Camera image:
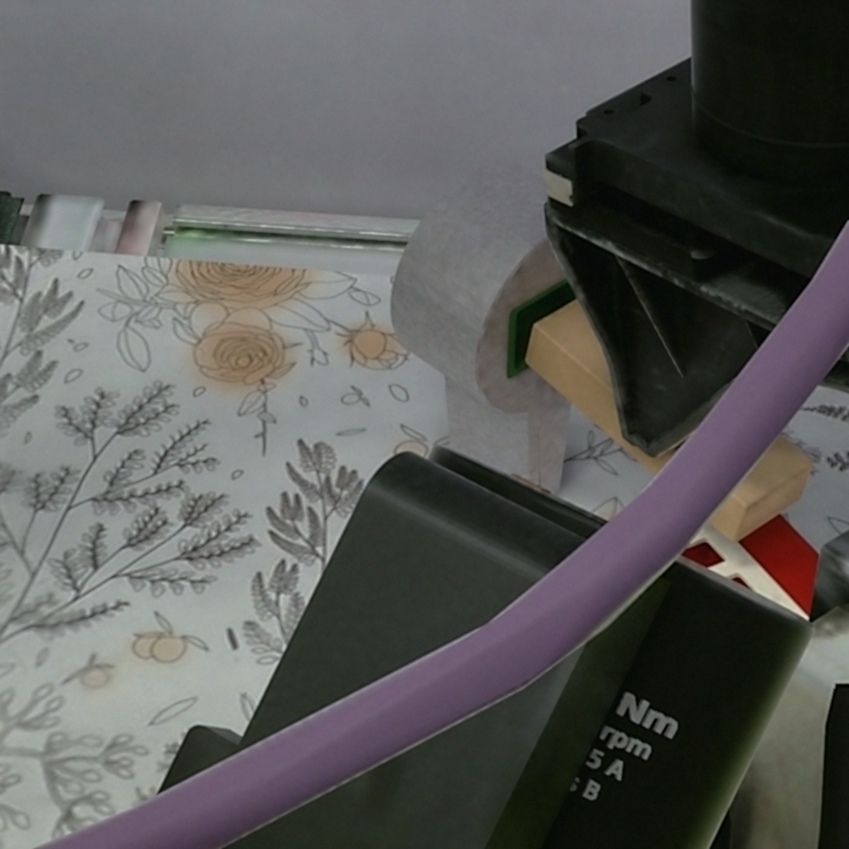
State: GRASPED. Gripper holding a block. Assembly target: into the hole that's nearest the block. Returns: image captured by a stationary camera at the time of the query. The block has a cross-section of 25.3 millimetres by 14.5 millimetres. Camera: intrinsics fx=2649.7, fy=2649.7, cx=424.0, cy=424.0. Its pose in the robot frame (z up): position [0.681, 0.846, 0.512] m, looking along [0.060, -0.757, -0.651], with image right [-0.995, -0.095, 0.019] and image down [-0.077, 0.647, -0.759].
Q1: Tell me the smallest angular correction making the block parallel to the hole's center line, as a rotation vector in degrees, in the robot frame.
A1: [6, 7, 1]

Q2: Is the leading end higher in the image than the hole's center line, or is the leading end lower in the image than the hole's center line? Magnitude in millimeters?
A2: 0 mm

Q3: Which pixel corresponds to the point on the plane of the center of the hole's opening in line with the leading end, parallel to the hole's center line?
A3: (555, 317)

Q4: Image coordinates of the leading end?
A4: (562, 322)

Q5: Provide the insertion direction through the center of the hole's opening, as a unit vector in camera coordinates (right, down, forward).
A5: [-0.68, -0.48, 0.54]

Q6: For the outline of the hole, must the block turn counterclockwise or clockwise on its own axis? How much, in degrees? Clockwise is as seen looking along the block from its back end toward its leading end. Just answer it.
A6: counterclockwise, 0.8°

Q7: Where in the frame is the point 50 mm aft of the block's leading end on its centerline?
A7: (701, 441)

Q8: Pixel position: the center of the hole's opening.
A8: (556, 317)

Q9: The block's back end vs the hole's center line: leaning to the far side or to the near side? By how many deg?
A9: far side, 6.4°

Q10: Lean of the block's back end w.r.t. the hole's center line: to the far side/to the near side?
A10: far side

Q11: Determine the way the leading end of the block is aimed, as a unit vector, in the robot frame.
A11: [0.74, -0.66, 0.16]

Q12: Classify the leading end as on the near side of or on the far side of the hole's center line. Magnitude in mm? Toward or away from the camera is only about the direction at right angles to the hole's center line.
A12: near side, 1 mm

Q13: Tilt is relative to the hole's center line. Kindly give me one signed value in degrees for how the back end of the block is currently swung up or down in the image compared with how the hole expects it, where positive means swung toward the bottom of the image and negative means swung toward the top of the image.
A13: +6.8°
